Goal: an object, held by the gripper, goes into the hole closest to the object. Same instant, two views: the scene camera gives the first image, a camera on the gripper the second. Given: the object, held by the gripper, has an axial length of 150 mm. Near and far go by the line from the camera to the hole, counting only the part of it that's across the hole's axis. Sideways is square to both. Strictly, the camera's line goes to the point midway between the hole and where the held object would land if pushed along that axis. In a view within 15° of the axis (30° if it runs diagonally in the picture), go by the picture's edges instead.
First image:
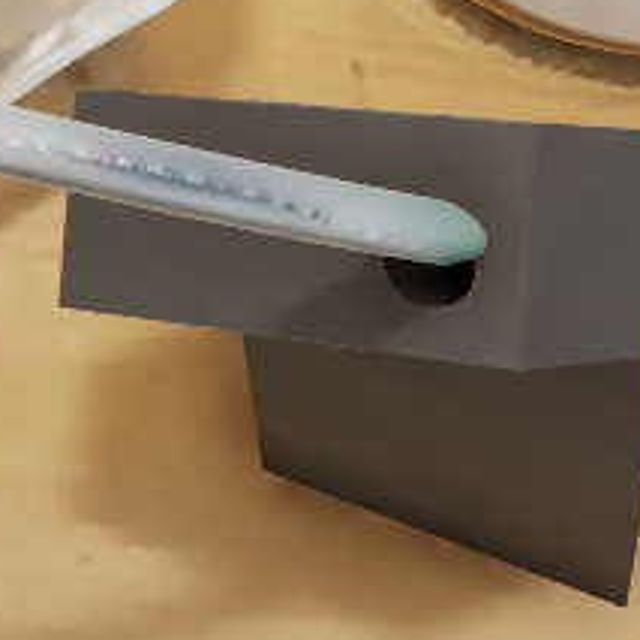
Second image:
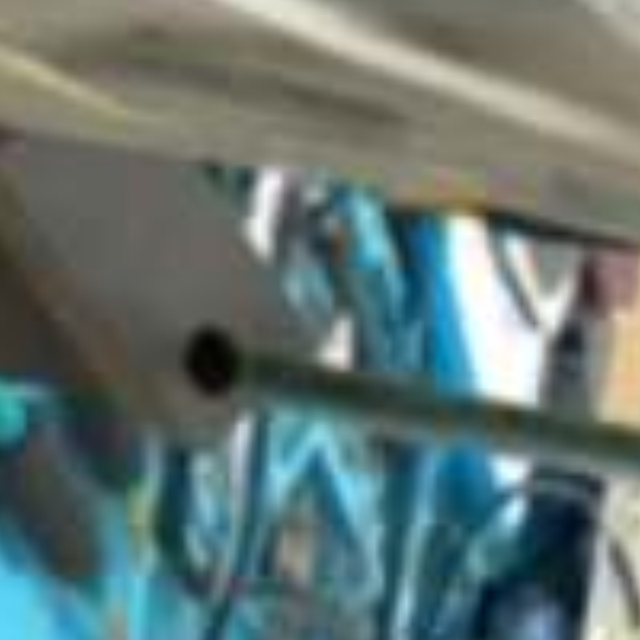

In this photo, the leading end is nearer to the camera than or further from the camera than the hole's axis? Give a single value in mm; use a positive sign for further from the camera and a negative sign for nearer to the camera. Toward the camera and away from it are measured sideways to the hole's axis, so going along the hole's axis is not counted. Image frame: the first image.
-4.1

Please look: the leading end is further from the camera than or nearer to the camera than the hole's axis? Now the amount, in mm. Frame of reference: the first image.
nearer, 4.1 mm

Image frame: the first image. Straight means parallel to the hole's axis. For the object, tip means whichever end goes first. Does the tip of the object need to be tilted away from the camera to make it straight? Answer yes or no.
yes

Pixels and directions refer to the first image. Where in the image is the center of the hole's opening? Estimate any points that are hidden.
(428, 265)

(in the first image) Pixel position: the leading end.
(463, 237)

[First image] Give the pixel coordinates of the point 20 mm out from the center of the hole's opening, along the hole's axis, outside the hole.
(257, 270)

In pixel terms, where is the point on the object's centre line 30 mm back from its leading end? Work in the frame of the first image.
(165, 176)

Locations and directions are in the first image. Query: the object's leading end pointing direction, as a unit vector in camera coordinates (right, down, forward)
[0.55, 0.19, 0.81]

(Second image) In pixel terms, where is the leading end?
(253, 376)

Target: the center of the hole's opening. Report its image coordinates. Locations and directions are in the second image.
(212, 361)

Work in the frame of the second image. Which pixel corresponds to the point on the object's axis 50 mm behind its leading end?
(525, 442)

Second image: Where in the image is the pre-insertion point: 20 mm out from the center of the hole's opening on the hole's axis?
(300, 417)

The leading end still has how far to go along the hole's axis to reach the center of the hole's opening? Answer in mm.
1.6 mm

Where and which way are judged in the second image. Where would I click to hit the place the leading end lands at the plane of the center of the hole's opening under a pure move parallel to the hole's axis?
(246, 372)

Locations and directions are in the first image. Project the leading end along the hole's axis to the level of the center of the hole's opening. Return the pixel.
(475, 237)
